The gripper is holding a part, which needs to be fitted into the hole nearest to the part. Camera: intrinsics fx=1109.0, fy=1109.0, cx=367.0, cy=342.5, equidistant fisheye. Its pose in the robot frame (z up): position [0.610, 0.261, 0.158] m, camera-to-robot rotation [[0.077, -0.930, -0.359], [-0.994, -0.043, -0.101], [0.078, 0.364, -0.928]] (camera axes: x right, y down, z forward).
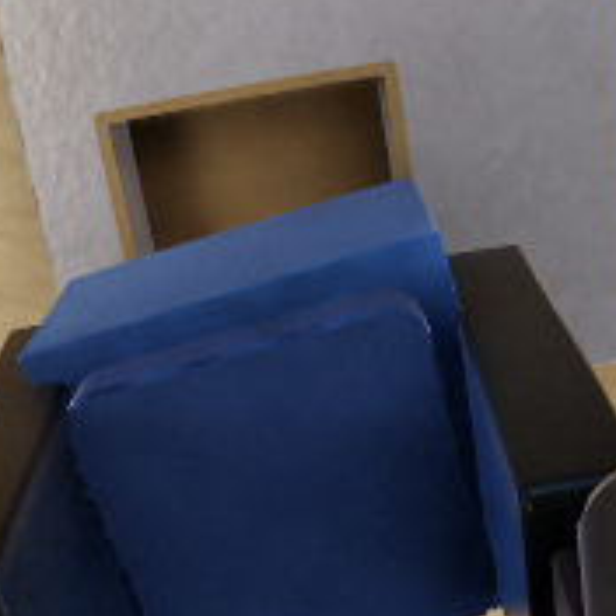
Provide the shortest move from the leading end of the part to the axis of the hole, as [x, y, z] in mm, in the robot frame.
[4.0, 2.3, 0.0]
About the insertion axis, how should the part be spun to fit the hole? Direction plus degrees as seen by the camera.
CW 7°
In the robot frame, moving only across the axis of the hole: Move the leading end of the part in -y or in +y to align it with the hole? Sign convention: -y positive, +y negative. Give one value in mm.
-2
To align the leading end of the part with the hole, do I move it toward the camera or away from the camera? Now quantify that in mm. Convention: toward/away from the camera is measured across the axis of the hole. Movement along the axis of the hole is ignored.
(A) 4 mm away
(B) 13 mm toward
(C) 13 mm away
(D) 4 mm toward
D
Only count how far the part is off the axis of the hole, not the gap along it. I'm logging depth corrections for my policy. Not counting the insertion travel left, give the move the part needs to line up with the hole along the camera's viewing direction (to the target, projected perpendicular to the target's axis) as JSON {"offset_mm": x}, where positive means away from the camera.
{"offset_mm": -4}
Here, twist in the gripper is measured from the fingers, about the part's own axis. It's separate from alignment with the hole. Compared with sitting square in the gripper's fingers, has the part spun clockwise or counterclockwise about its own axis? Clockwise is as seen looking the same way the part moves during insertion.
counterclockwise
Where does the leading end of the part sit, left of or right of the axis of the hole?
right
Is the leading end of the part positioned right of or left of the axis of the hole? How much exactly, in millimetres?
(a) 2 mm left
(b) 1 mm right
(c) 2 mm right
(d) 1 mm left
c
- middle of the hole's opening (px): x=269, y=231
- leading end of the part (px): x=290, y=389
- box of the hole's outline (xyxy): [107, 74, 422, 378]
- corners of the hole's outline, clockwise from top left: x=107, y=124, x=384, y=74, x=422, y=333, x=165, y=378
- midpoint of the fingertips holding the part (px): x=286, y=392
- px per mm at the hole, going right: 8.2
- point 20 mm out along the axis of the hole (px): x=268, y=282
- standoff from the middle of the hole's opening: 38 mm
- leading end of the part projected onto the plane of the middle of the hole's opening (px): x=286, y=263
